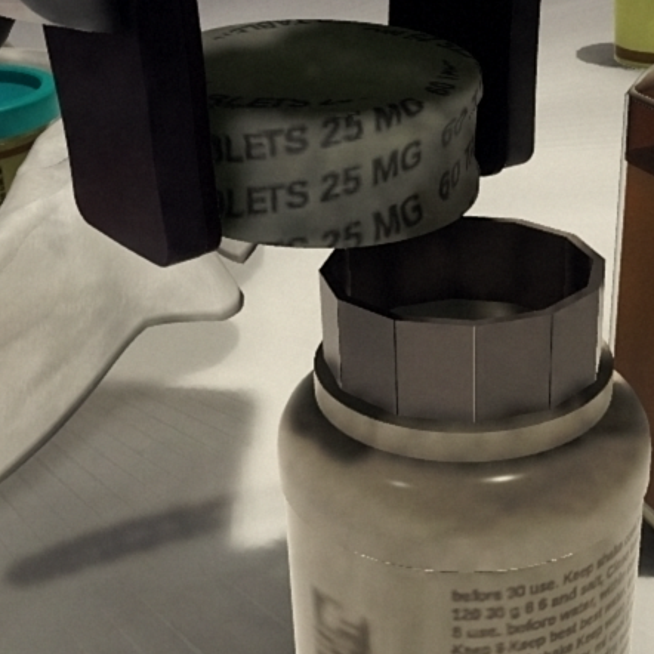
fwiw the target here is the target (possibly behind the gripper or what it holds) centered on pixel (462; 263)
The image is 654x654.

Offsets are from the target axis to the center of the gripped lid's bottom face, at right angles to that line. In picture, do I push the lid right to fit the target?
Yes
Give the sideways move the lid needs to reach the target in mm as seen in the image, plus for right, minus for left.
+17.0 mm
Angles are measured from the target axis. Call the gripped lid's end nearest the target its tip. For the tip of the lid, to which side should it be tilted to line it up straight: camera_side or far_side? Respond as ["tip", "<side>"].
["tip", "camera_side"]
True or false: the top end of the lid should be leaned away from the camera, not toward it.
True
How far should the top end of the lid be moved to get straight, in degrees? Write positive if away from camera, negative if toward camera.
+2°
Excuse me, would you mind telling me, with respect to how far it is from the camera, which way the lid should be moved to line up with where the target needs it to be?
Nearer the camera
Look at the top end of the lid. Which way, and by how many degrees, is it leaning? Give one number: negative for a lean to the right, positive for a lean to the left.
-3°
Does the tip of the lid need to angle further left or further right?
Further right
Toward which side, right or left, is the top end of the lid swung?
right
